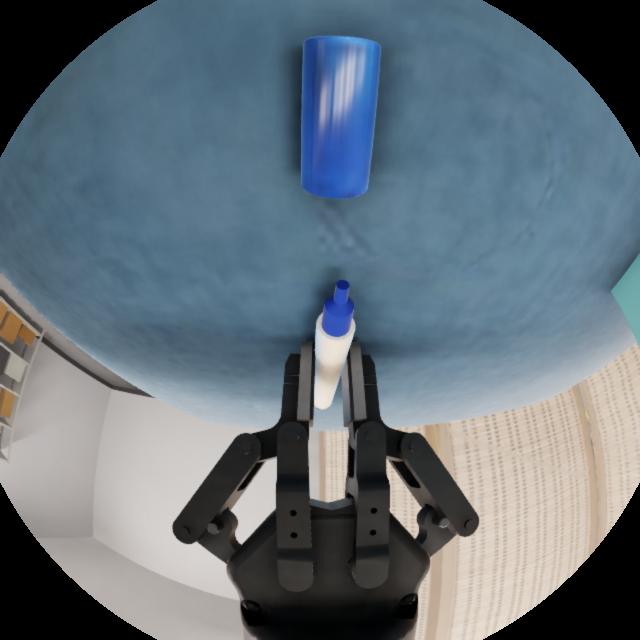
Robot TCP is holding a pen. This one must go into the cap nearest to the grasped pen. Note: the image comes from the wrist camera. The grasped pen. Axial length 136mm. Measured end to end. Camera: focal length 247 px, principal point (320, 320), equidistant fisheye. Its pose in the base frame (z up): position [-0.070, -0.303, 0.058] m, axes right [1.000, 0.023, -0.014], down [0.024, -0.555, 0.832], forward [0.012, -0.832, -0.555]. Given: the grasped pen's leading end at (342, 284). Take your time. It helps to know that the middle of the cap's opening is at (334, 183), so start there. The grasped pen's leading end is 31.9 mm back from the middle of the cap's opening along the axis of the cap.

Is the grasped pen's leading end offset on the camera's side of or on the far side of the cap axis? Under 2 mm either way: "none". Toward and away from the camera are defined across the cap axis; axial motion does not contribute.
none
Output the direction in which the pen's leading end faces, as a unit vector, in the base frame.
[0.02, 1.00, 0.01]
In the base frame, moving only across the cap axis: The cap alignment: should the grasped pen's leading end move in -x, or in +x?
-x
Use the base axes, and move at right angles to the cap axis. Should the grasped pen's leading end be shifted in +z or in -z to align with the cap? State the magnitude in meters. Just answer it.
0.0007 m -z
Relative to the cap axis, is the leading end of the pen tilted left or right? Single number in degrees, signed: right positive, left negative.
+1
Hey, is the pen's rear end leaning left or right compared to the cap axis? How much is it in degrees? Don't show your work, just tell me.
1 degree left
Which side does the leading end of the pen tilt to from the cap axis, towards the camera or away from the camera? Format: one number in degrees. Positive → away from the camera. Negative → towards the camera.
0
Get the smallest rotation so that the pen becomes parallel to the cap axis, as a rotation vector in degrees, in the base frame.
[0, 0, 1]
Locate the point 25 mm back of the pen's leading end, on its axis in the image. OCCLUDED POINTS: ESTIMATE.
(335, 328)
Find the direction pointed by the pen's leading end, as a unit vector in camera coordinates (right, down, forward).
[0.04, -0.55, -0.83]
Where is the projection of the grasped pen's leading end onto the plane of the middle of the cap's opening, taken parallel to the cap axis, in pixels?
(355, 186)
